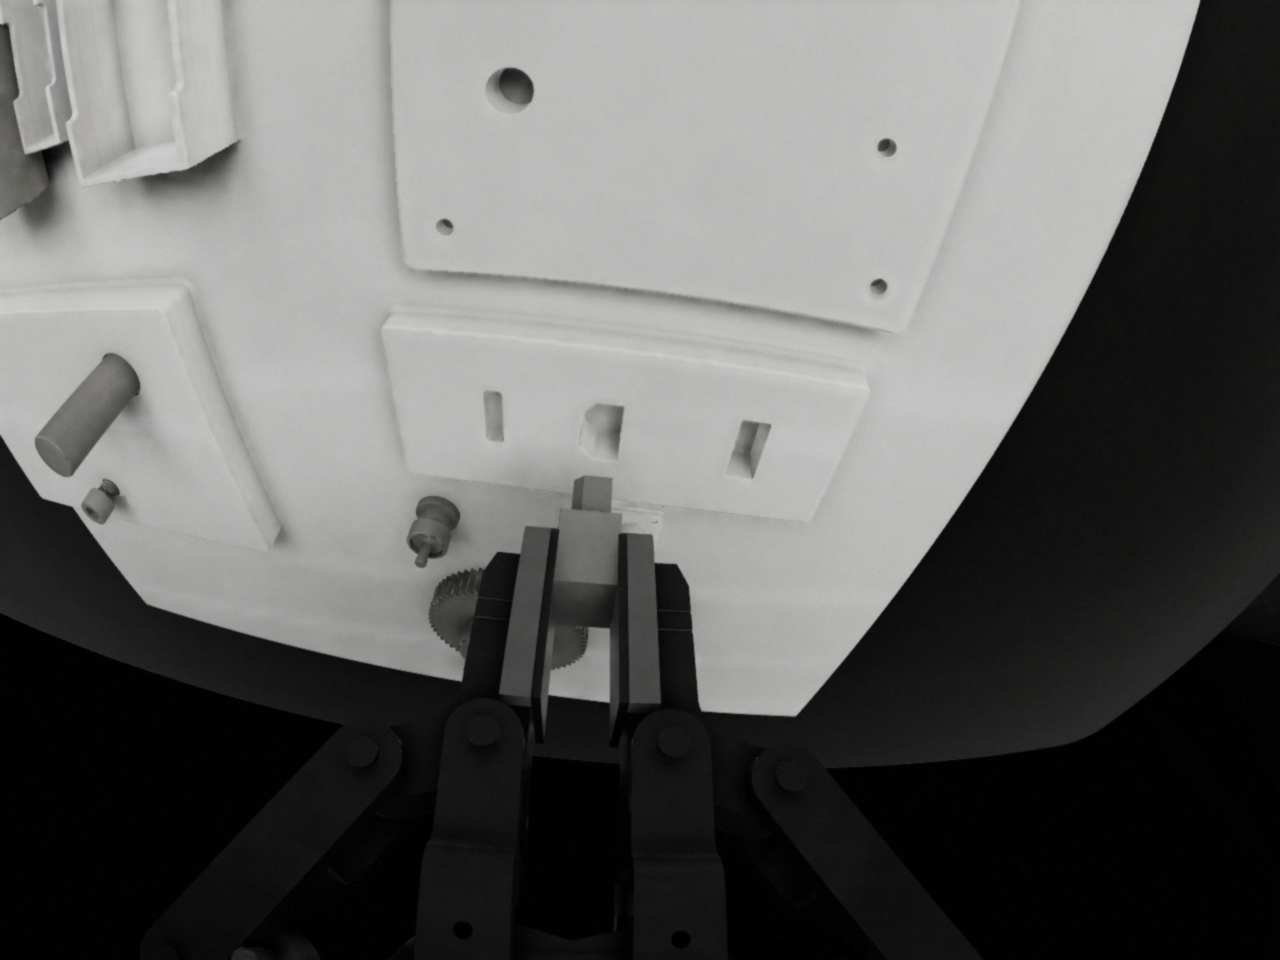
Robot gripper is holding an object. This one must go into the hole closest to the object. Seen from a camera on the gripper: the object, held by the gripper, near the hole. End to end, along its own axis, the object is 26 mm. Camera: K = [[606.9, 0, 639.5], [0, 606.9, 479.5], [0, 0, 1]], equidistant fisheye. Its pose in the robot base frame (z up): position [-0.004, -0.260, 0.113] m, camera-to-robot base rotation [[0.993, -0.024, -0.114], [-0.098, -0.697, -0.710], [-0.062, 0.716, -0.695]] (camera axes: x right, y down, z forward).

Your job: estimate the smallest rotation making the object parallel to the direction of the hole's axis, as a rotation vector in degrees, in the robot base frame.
[-8, -2, 0]
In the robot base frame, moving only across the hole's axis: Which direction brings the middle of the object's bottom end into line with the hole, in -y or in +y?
-y
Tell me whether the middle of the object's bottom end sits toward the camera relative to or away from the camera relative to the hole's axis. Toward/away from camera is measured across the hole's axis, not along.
toward
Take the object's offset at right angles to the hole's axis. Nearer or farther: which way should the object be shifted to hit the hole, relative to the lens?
Farther
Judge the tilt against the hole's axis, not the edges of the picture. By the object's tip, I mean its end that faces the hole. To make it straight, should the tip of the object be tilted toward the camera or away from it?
The tip should be tilted 7° away from the camera.
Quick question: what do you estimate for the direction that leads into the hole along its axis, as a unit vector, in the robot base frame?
[0.00, 0.00, -1.00]
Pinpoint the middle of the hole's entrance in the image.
(600, 433)
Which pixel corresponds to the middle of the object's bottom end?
(591, 498)
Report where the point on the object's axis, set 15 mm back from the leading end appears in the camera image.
(587, 558)
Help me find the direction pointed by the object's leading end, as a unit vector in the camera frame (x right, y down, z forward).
[0.02, -0.80, 0.59]
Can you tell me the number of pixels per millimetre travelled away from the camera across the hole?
3.0
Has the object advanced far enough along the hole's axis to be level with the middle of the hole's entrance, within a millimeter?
no
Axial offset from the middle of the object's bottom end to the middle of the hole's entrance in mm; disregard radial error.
23 mm
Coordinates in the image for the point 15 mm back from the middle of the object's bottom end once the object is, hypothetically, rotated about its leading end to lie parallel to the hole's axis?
(582, 553)
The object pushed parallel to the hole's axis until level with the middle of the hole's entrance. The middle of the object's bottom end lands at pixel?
(602, 428)
